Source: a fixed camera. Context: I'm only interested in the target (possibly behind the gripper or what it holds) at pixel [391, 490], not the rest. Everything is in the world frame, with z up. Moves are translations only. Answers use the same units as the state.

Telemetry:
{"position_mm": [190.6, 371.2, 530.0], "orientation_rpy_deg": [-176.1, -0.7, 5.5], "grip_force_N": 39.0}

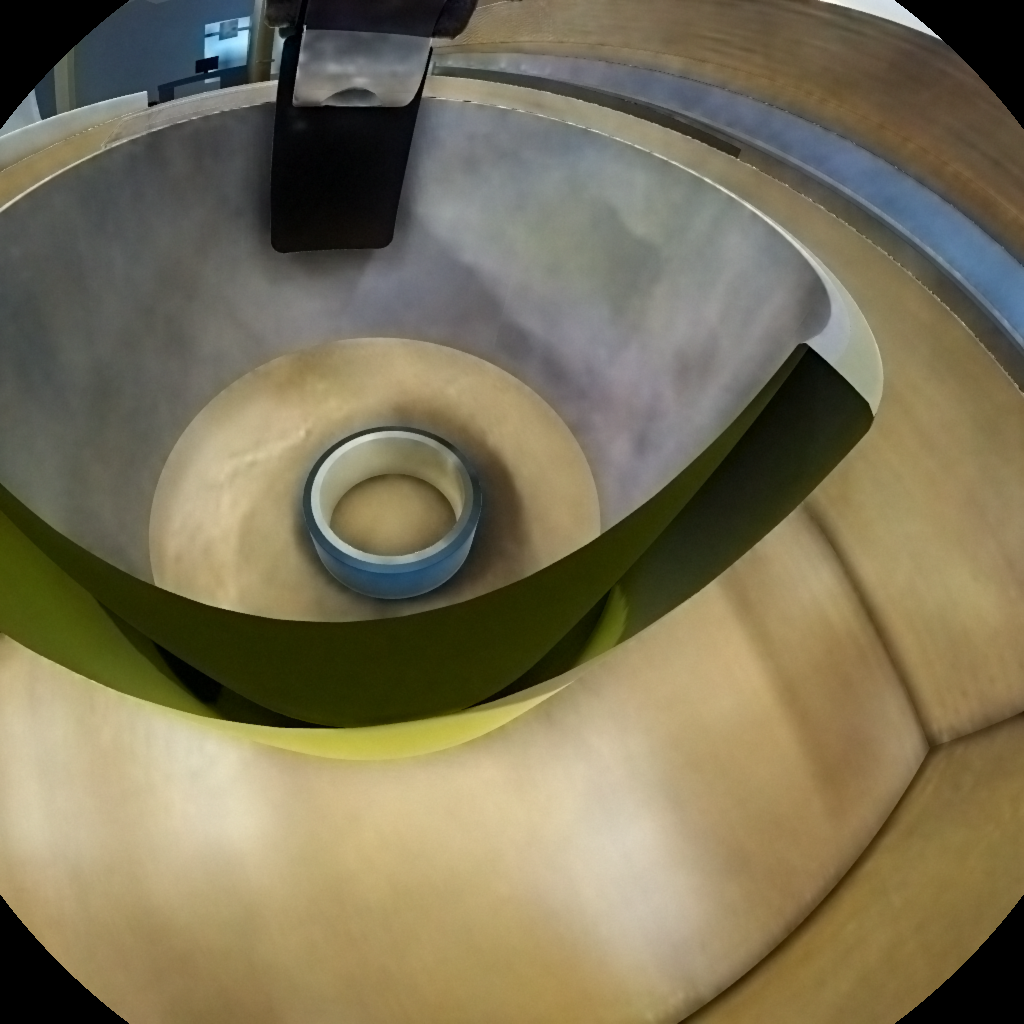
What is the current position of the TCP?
[190.6, 371.2, 530.0]
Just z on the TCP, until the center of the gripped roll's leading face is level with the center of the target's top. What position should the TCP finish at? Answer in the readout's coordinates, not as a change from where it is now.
[190.6, 371.2, 519.4]
